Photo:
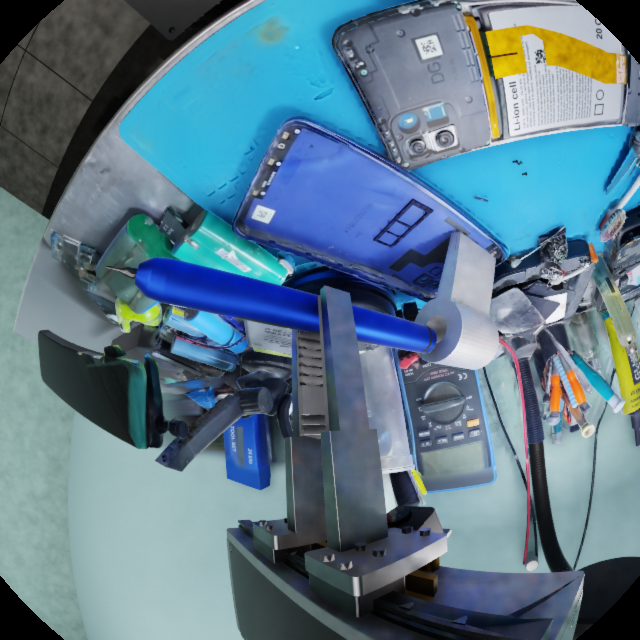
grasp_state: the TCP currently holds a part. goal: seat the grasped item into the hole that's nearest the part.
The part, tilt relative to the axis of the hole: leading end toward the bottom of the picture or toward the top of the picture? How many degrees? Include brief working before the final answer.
Leading end at (427, 340)
50 mm back along its center line: (364, 325)
If it were straight, that would be at (360, 323)
The difference has a component of 1.0 px toward the bottom of the picture
At about 2.06 px/mm, that's 1.0 / 2.06 = 0.5 mm
Its back end leans asin(0.5 / 50) = 1° that way, so its leading end points toward the top of the picture
Answer: 1° up
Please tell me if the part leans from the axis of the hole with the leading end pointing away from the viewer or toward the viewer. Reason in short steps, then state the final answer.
Leading end at (427, 340)
50 mm back along its center line: (364, 325)
If it were straight, that would be at (360, 323)
The difference has a component of 3.7 px toward the viewer
At about 1.16 px/mm, that's 3.7 / 1.16 = 3.2 mm
Its back end leans asin(3.2 / 50) = 4° that way, so its leading end points away from the viewer
Answer: away
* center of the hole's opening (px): (435, 329)
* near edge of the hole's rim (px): (446, 332)
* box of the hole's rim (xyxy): [424, 315, 446, 343]
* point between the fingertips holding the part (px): (319, 307)
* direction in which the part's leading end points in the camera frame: [0.85, 0.19, 0.49]
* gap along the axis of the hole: 3.2 mm
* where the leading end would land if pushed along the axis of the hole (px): (430, 341)
